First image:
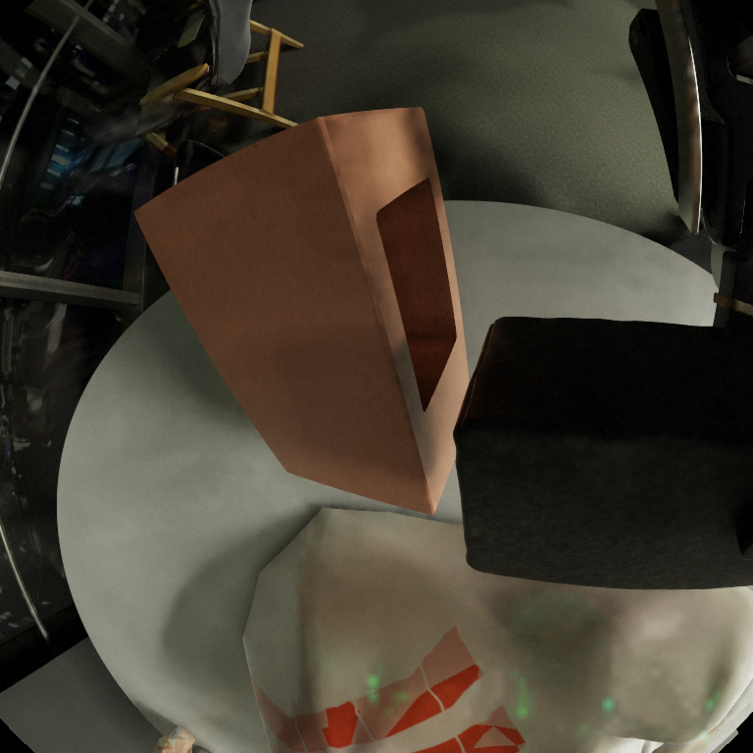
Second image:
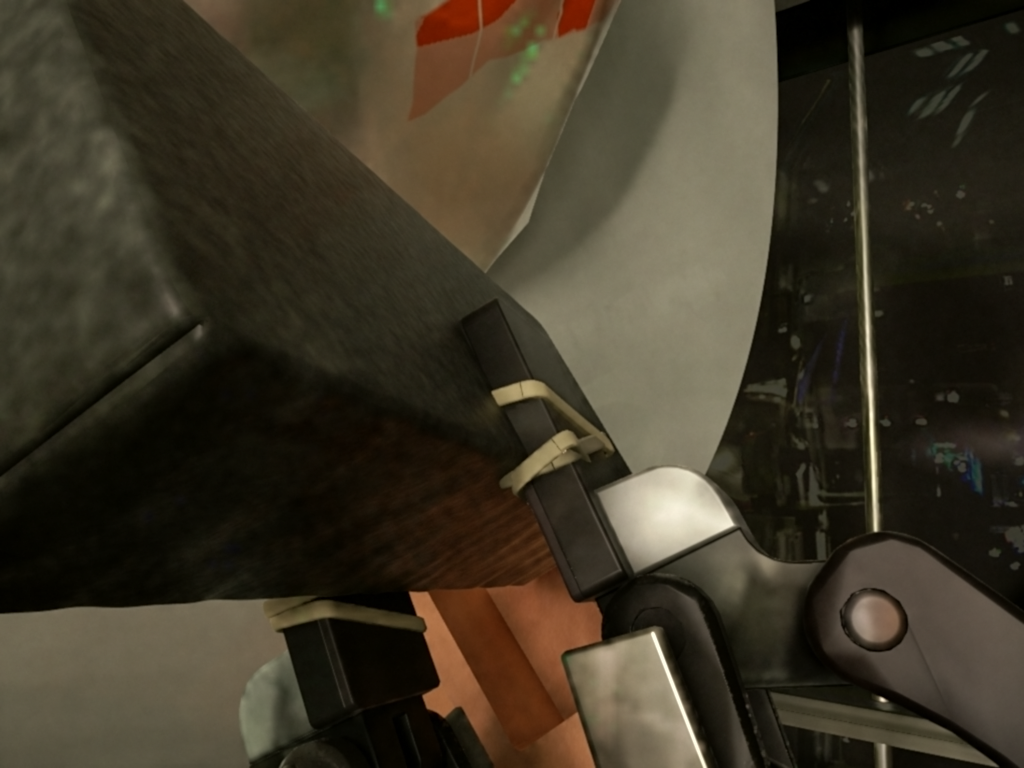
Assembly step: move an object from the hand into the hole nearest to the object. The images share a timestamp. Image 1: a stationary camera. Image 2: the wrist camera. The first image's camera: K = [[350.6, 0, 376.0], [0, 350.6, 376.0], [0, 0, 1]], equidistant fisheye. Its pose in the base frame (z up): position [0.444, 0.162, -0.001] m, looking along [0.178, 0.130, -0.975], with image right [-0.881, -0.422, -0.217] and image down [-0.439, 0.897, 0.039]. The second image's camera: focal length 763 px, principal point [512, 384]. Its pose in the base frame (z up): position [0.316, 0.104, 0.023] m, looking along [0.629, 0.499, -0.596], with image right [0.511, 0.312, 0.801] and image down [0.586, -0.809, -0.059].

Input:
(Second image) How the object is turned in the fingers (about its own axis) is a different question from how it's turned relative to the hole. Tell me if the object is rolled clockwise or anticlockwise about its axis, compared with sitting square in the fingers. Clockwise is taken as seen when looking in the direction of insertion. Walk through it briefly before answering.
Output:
Across its leading end, its midline runs from [476, 488] to [595, 411]
Square in the fingers, that would run from [474, 484] to [598, 415]
So it's rolled about 4° anticlockwise
Answer: Anticlockwise
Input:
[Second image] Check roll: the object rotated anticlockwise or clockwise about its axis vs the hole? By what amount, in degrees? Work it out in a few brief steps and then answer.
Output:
Across its leading end, its midline runs from [476, 488] to [595, 411]
Matched to the hole, that would run from [479, 494] to [592, 405]
So it's rolled about 6° clockwise
Answer: Clockwise, 6°
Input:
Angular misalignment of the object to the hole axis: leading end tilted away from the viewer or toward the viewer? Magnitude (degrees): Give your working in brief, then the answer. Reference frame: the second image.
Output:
If it were straight, the object would be seen about 22° from end-on
It's seen about 21° from end-on
Its tail end leans 22 - 21 = 1° toward the viewer, so its leading end points away from the viewer
Answer: Away, 1°
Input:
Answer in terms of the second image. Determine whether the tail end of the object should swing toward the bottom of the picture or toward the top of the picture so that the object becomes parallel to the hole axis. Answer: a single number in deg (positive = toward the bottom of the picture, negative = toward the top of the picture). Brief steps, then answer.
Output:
Leading end at [535, 450]
50 mm back along its center line: [430, 405]
If it were straight, that would be at [431, 391]
The difference has a component of 14.1 px toward the bottom of the picture
At about 6.31 px/mm, that's 14.1 / 6.31 = 2.2 mm
Its tail end leans asin(2.2 / 50) = 3° that way, so its leading end points toward the top of the picture
Answer: -3
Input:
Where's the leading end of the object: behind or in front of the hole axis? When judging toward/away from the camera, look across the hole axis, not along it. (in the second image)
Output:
In front
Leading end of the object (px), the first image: [478, 454]
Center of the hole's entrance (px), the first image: [428, 292]
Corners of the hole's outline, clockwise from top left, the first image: [374, 212], [429, 175], [457, 338], [424, 415]
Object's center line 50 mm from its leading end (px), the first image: [705, 471]
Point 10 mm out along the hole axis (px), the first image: [469, 293]
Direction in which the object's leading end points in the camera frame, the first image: [-0.88, -0.05, 0.47]
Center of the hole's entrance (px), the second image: [515, 611]
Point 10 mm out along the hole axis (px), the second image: [499, 611]
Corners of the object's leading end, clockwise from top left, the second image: [433, 404], [545, 327], [652, 503], [524, 582]
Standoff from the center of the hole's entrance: 16.6 mm
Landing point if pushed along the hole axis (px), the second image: [558, 463]
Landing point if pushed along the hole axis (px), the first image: [405, 441]
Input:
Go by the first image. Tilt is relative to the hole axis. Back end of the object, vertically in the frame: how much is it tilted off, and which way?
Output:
3°, up
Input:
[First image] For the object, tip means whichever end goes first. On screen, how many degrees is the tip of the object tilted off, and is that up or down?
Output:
3°, down
